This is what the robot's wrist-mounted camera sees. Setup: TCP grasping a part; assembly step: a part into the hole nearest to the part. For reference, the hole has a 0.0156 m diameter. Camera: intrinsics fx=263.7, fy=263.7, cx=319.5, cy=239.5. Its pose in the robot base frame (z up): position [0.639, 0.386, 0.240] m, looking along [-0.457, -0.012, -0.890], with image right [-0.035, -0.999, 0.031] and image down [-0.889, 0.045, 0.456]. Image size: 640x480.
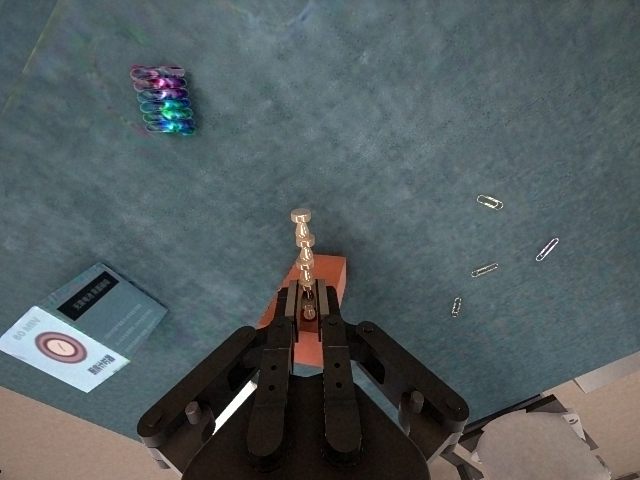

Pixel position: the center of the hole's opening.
[309, 314]
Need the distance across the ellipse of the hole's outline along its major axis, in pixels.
21 px
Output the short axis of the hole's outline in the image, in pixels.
15 px
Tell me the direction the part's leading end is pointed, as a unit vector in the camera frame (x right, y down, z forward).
[0.04, 0.88, 0.48]
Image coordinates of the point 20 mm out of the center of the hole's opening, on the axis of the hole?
[308, 292]
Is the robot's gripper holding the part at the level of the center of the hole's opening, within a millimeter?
yes
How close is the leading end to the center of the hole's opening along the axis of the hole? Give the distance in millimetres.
0 mm
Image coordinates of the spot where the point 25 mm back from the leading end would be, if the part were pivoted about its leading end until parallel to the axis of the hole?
[307, 289]
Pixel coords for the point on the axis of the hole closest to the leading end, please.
[309, 313]
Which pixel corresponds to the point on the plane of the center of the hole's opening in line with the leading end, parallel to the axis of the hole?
[309, 316]
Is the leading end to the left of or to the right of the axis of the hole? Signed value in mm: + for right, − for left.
0
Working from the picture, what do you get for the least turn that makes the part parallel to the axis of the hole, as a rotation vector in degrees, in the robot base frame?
[0, 2, 0]
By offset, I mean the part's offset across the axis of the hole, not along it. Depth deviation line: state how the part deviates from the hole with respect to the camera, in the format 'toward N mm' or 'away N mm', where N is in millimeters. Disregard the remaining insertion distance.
toward 3 mm
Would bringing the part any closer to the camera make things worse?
Yes
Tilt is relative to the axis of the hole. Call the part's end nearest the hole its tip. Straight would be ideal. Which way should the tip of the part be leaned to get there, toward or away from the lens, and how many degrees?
Toward the lens, 2°
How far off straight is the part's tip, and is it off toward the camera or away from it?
2°, away from the camera
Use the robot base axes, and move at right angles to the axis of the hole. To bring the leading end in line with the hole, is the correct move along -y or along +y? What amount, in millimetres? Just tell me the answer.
0 mm
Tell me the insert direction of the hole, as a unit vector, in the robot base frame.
[-1.00, 0.00, 0.00]
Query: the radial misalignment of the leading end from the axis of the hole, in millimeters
3 mm
